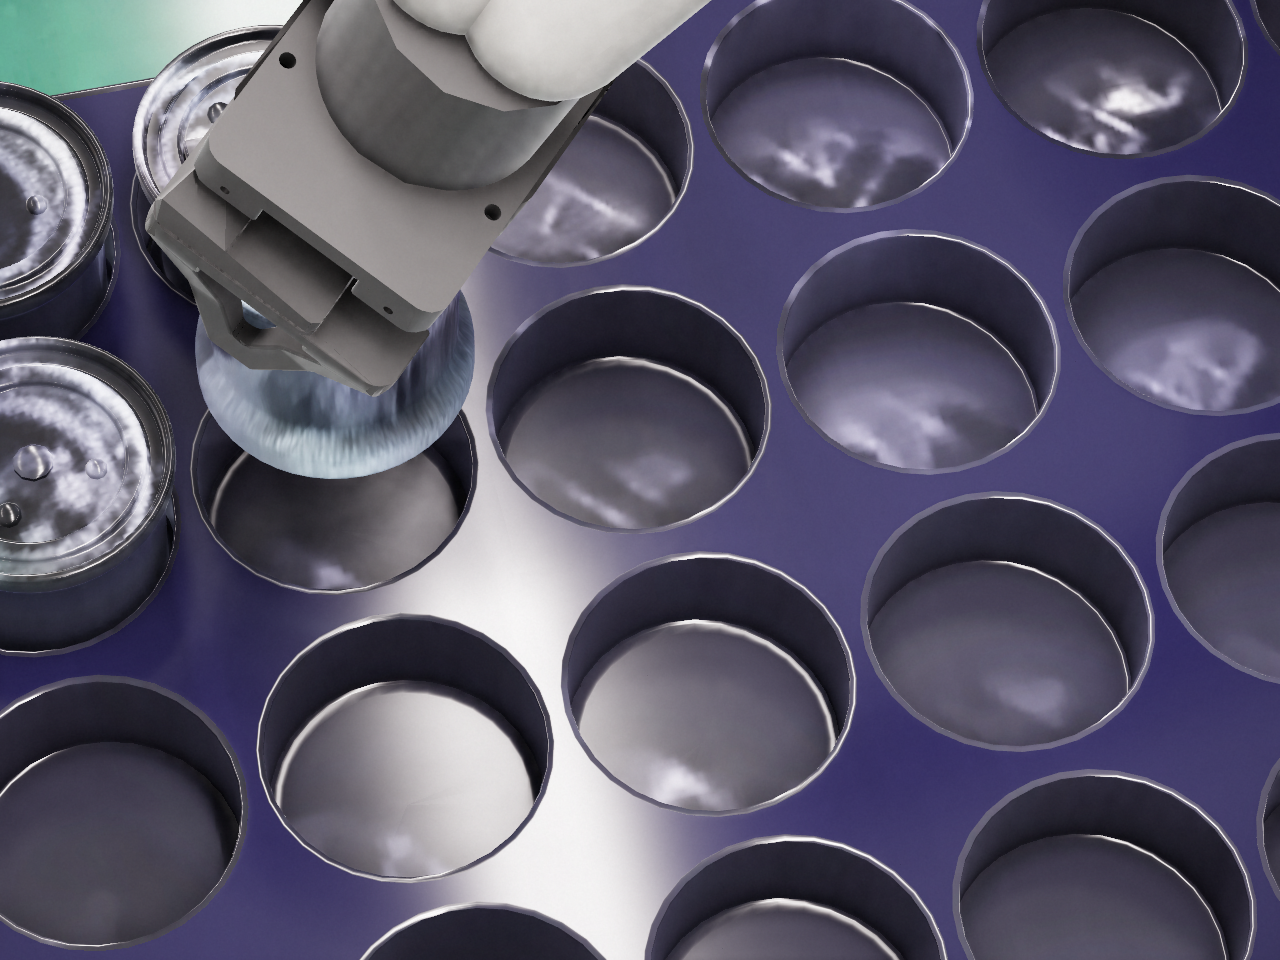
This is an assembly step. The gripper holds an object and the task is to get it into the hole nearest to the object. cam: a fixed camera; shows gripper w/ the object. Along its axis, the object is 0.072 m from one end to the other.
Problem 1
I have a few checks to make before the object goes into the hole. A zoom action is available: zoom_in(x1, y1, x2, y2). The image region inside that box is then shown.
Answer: zoom_in(10, 250, 570, 810)
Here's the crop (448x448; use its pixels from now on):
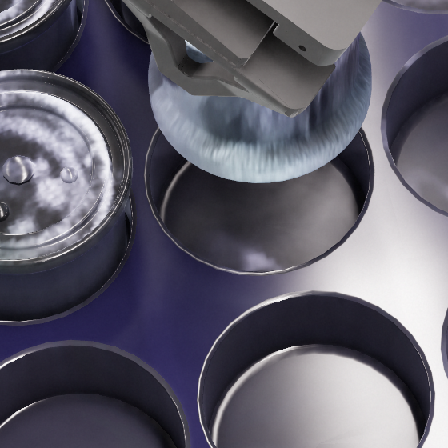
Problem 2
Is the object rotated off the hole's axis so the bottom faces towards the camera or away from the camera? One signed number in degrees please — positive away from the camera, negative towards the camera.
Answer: 0
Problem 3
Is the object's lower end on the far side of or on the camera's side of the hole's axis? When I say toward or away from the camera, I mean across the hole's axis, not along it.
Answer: far side
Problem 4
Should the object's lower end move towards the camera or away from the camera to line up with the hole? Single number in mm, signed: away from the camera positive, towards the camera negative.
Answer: -9
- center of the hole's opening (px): x=260, y=173
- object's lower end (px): x=260, y=89
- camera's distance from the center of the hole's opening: 121.3 cm
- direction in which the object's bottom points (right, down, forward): [-0.03, 0.50, 0.86]
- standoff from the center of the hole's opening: 37 mm
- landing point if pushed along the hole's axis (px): x=263, y=148
